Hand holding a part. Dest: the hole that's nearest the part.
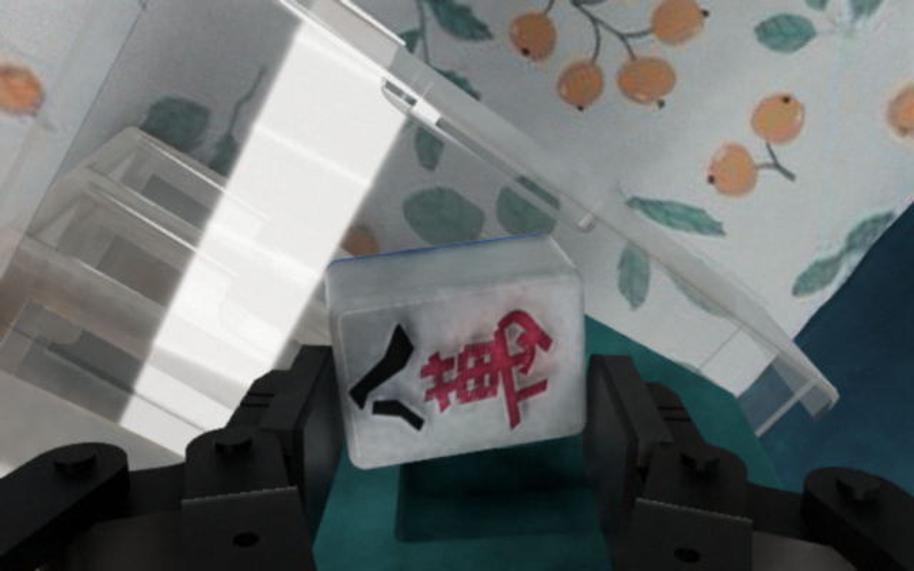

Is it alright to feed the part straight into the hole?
No. Swing the part's back end 2.4° closer to the camera, pivoting on its leading end. Turn it 9.5° clockwise, as seen from its back end. Shift the part 10.4 mm right and 3.5 mm closer to the camera. Then slide it straight in.

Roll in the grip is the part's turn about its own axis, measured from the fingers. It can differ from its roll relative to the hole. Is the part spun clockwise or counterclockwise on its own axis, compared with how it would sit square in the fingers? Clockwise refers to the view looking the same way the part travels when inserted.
counterclockwise

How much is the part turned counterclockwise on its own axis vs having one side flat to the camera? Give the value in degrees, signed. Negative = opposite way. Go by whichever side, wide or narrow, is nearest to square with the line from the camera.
+7.1
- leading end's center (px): (462, 424)
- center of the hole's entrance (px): (521, 488)
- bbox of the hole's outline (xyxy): [393, 439, 662, 543]
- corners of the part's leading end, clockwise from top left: (348, 413), (556, 381), (587, 437), (353, 475)
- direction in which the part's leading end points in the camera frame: [0.08, 0.92, 0.39]

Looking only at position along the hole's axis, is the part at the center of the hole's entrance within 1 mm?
no
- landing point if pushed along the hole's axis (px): (467, 480)
